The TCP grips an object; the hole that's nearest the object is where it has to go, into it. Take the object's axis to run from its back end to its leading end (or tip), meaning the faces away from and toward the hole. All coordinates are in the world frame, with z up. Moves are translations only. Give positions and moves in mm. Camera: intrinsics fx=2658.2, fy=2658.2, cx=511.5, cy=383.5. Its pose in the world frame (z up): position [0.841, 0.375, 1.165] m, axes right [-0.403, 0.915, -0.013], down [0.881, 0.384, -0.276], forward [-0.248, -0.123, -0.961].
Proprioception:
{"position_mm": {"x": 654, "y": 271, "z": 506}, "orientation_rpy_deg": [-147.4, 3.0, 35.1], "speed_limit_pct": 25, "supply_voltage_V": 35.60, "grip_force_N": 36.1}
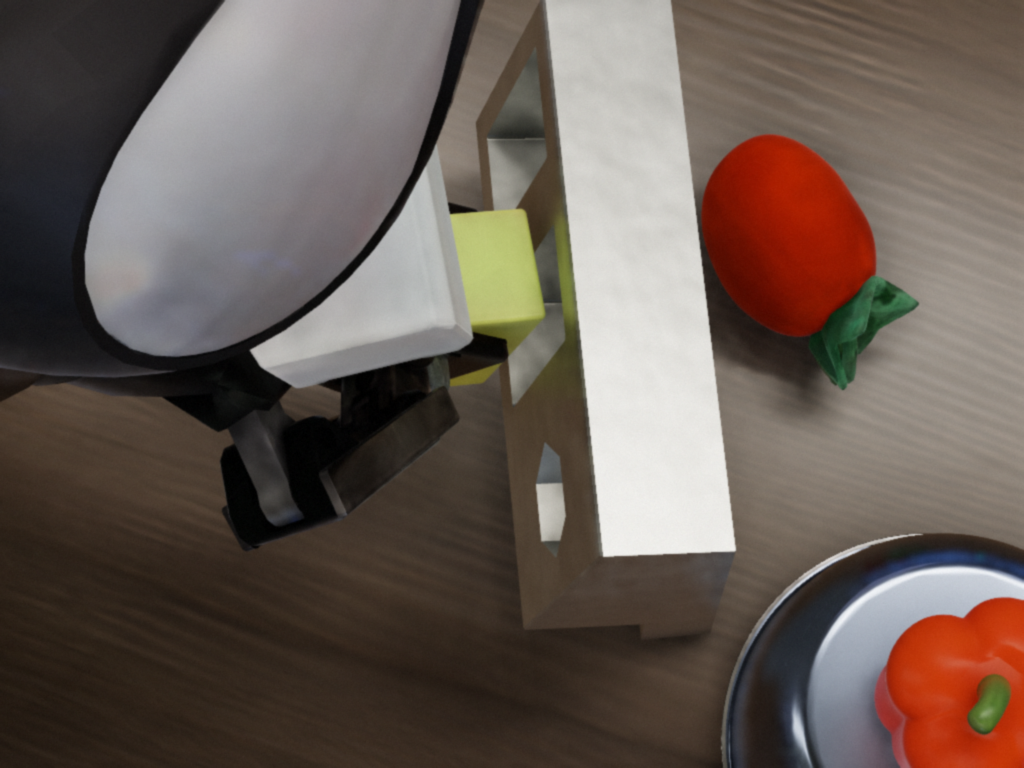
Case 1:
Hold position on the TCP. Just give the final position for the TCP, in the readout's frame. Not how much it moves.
{"x": 654, "y": 271, "z": 506}

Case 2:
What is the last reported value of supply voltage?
35.60 V

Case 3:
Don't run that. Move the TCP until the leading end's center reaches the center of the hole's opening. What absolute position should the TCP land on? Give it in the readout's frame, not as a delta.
{"x": 658, "y": 280, "z": 510}
